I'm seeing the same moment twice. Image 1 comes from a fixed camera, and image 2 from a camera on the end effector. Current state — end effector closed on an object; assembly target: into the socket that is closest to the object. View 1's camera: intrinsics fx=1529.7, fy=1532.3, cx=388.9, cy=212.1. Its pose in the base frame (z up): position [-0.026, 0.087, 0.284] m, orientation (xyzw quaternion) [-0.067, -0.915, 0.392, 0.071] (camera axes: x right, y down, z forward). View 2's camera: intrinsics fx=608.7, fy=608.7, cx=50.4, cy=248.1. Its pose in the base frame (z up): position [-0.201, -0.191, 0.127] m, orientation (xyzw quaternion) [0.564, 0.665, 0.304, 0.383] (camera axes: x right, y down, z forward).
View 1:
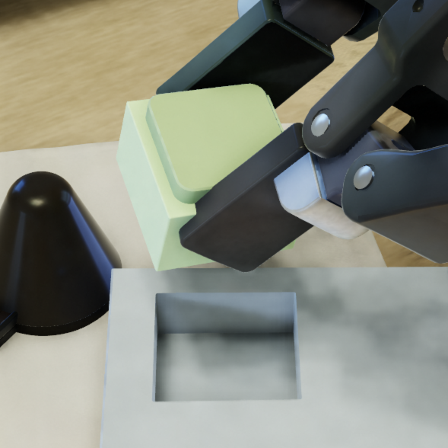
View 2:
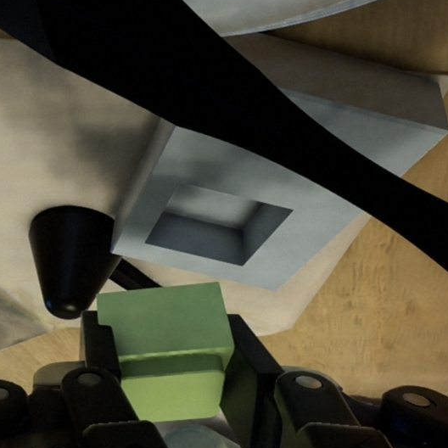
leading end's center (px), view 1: (204, 203)
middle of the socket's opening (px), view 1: (226, 344)
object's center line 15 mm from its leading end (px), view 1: (215, 161)
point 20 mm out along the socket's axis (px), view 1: (227, 284)
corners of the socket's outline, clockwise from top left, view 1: (155, 293), (295, 292), (301, 399), (151, 401)
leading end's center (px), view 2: (157, 320)
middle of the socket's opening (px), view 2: (213, 227)
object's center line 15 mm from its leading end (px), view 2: (164, 368)
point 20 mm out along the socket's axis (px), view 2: (211, 285)
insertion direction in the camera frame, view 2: [0.17, -0.84, 0.52]
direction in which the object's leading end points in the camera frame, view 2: [-0.02, -0.77, 0.64]
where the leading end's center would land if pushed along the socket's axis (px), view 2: (165, 226)
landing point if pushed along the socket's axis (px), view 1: (204, 302)

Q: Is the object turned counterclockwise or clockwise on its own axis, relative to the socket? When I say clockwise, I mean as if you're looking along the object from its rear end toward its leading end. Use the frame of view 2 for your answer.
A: counterclockwise

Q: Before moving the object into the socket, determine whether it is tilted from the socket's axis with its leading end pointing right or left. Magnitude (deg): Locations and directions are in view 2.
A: 12° left

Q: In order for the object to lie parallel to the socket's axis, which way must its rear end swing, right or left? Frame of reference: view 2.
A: left

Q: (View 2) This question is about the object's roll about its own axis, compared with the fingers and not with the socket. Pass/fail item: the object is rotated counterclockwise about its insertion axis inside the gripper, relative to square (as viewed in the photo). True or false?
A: True

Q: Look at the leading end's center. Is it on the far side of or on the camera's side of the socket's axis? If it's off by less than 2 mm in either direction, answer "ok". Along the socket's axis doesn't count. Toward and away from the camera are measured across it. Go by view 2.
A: ok

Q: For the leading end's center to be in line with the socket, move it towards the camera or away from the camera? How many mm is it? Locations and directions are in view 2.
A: 0 mm

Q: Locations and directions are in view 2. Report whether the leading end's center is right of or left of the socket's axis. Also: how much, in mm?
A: 14 mm left

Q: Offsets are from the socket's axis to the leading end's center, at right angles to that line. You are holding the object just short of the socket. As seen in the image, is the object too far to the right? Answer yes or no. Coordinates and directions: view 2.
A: No

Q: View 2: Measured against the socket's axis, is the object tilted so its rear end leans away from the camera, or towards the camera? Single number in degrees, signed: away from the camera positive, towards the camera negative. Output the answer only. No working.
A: -6

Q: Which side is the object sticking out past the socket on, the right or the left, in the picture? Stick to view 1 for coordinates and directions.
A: left

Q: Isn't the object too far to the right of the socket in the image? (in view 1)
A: No

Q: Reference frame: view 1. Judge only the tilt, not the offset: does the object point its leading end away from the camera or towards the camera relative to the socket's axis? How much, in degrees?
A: 9° away

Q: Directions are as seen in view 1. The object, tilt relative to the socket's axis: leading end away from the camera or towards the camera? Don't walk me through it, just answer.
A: away
